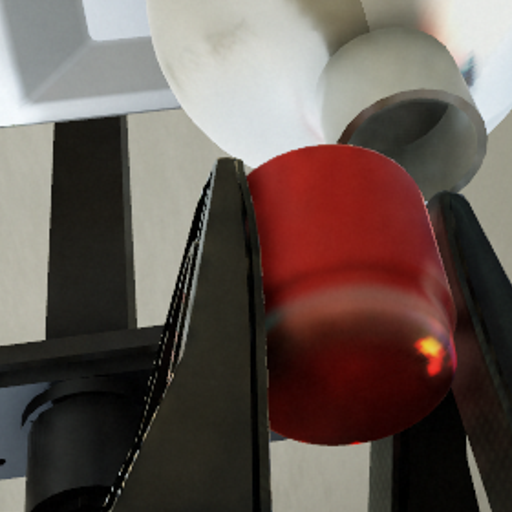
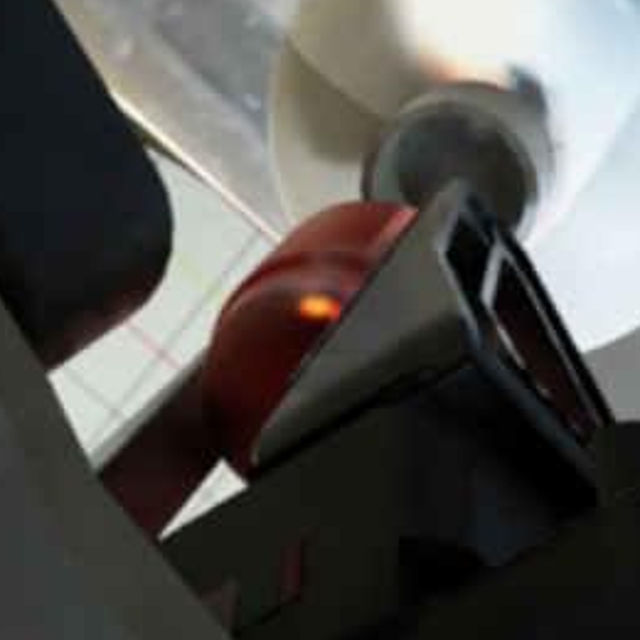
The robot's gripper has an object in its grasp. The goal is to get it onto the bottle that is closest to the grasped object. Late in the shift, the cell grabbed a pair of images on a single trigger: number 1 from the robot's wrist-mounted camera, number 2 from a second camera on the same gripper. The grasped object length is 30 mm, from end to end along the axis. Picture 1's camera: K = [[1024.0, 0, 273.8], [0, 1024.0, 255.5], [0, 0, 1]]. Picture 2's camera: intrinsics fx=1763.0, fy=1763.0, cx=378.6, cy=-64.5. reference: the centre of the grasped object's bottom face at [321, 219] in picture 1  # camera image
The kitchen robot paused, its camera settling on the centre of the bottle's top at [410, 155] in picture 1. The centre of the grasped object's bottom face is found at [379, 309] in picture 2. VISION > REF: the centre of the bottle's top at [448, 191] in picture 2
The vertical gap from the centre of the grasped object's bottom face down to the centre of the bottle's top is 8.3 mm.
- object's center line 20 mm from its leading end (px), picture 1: [340, 328]
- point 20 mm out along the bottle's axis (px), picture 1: [446, 249]
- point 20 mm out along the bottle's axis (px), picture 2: [414, 232]
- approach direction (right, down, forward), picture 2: [0.23, -0.09, 0.97]
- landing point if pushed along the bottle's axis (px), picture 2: [394, 290]
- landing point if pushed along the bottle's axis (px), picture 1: [311, 181]

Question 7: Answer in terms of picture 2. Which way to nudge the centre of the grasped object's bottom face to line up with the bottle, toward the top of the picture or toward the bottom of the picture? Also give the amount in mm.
12.9 mm up

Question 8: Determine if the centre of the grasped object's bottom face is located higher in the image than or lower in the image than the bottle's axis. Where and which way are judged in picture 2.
lower

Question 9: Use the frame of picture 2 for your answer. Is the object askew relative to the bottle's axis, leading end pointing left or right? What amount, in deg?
1 degree right

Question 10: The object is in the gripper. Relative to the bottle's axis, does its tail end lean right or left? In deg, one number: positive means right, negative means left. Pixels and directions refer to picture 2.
-1

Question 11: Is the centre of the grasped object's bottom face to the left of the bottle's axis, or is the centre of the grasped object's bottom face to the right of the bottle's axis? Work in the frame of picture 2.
left

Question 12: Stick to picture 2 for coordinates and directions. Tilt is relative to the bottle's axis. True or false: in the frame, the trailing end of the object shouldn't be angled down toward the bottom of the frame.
True

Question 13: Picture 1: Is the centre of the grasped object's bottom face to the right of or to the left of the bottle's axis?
left

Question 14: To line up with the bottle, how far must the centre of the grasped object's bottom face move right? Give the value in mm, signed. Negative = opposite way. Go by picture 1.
+14.5
